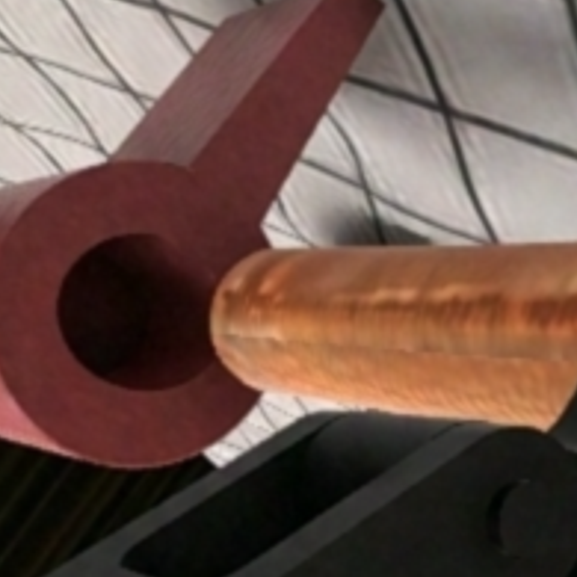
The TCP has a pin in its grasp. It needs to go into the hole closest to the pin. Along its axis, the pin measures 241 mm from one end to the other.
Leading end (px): (279, 320)
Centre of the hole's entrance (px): (145, 313)
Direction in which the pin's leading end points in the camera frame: [-0.62, 0.00, 0.79]
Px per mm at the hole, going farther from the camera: 6.1
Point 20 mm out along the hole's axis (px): (193, 314)
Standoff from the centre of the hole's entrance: 0.83 cm
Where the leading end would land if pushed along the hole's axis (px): (258, 319)
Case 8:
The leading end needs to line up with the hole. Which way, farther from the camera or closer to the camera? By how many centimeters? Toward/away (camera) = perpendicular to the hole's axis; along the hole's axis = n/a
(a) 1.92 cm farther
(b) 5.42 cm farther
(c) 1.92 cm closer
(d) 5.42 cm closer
c
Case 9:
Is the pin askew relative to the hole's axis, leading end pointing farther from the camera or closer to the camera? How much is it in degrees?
Closer, 3 degrees
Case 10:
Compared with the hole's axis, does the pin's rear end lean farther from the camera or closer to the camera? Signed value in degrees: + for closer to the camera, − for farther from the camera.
-3
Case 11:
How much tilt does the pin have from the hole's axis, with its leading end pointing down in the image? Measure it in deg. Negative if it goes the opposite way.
-1
